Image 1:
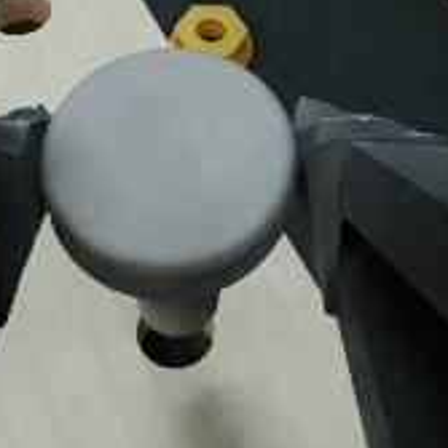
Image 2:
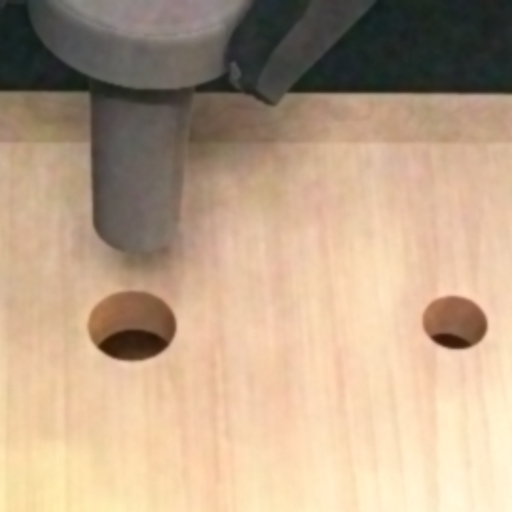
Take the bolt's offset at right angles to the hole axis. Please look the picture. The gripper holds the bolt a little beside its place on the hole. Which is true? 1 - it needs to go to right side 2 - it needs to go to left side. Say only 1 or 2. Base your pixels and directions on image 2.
2
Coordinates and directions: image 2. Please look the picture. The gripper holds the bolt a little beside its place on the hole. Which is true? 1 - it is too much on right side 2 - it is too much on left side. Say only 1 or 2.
1
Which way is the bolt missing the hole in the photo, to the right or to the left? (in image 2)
It's missing it to the right.
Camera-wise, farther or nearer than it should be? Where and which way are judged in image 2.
Farther
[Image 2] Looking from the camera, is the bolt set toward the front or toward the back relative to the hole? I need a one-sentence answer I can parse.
It is set toward the back.
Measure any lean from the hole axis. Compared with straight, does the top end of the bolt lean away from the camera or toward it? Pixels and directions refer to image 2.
away
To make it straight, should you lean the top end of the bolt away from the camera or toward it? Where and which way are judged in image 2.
toward
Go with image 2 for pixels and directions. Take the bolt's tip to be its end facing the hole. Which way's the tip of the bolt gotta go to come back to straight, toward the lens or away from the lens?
Away
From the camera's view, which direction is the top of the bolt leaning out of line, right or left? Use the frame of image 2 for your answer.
Right
